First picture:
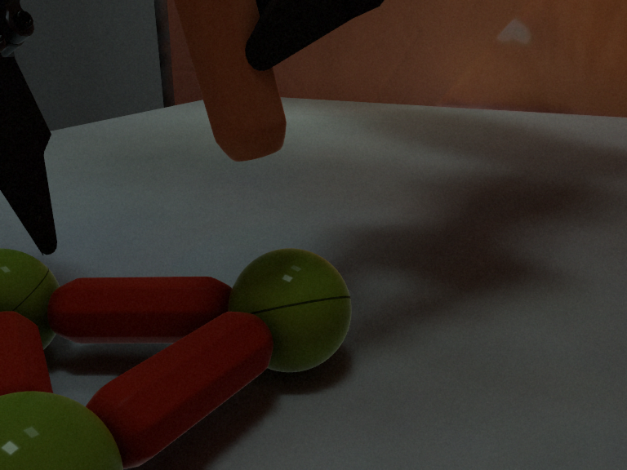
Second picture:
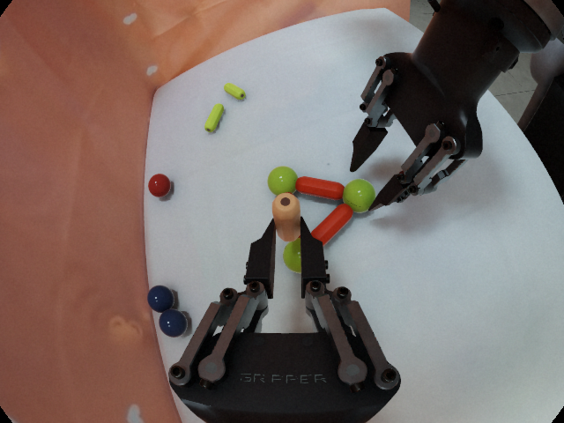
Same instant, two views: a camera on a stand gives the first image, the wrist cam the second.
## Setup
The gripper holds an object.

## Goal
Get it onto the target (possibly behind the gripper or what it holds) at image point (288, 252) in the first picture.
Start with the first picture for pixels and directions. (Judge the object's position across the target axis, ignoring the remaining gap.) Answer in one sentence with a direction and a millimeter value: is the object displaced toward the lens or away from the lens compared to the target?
It is displaced 8.2 mm toward the lens.
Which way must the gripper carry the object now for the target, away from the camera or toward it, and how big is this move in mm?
Away from the camera, 8.2 mm.
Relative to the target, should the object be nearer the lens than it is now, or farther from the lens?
Farther
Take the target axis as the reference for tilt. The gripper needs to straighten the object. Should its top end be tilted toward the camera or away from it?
toward
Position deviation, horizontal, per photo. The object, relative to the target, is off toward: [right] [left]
Left
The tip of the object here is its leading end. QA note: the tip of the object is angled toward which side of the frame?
Right
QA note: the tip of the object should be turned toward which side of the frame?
Left
